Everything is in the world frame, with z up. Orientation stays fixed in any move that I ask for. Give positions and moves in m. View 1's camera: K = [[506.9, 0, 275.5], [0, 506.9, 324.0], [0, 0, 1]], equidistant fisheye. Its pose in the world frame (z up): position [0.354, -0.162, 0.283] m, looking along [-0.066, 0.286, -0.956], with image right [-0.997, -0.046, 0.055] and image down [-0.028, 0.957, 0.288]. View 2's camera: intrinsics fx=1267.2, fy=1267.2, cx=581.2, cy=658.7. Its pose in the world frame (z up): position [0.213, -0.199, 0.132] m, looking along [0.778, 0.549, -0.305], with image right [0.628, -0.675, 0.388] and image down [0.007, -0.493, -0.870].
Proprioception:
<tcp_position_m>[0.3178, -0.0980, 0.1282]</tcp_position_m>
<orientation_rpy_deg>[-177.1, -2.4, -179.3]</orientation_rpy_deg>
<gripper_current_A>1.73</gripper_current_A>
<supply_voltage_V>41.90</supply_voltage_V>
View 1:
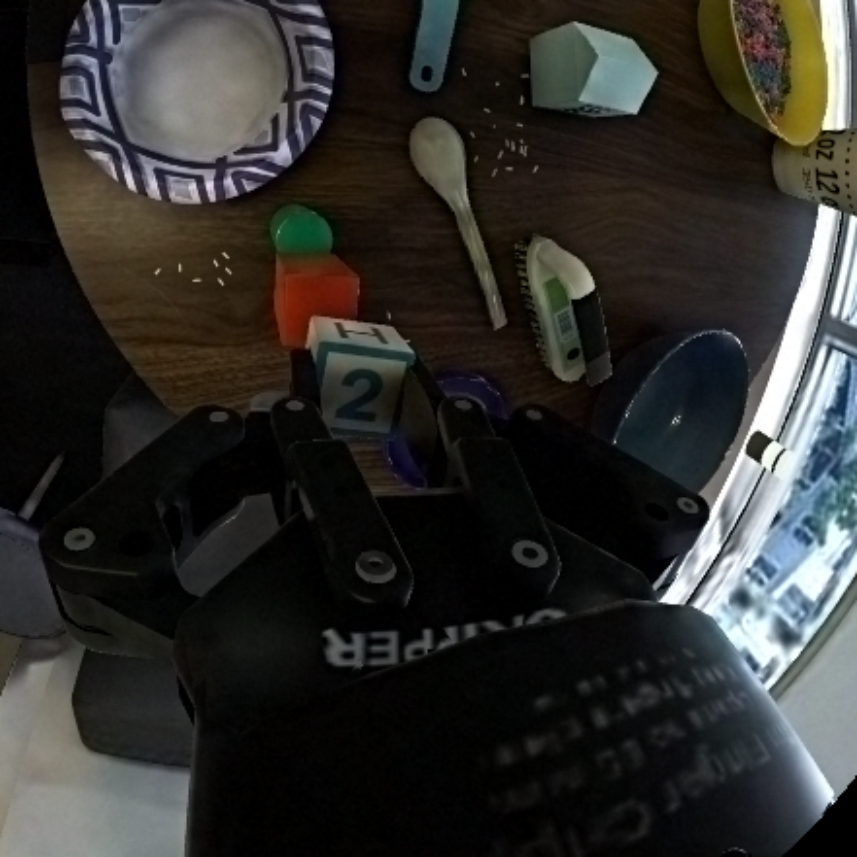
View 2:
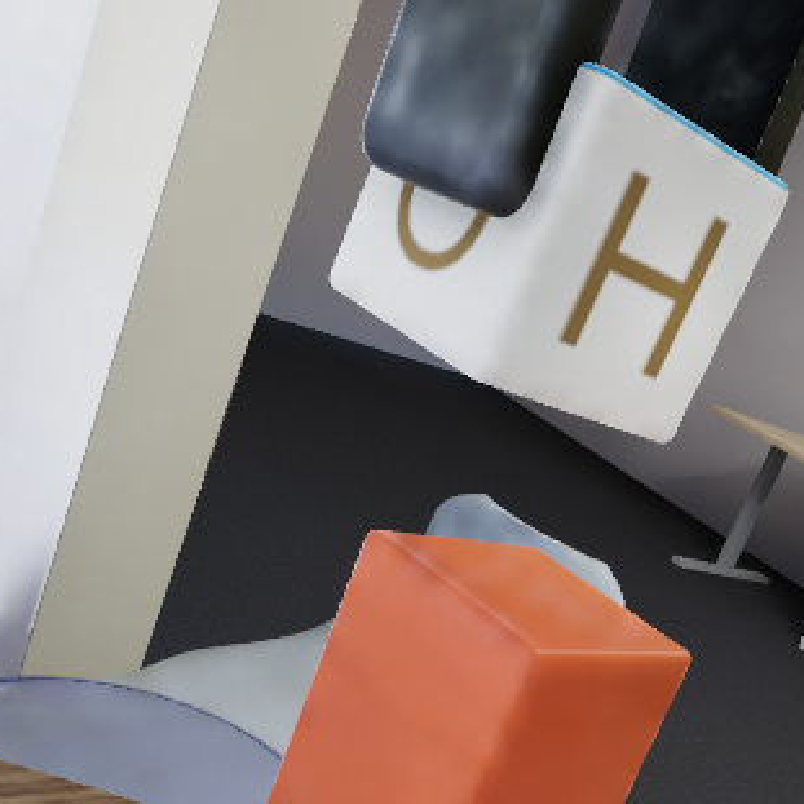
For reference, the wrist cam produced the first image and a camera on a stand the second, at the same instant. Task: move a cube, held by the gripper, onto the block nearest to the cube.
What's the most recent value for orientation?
[-177.1, -2.4, -179.3]

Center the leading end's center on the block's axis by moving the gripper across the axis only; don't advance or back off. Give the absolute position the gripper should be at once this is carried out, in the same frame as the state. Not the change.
[0.3246, -0.1099, 0.1282]

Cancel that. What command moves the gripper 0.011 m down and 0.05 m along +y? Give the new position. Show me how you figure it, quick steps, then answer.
Now at [0.3178, -0.0980, 0.1282]
Move by [0.0000, 0.0500, -0.0110]
x: 0.3178 + 0.0000 = 0.3178
y: -0.0980 + 0.0500 = -0.0480
z: 0.1282 - 0.0110 = 0.1172
Final answer: [0.3178, -0.0480, 0.1172]
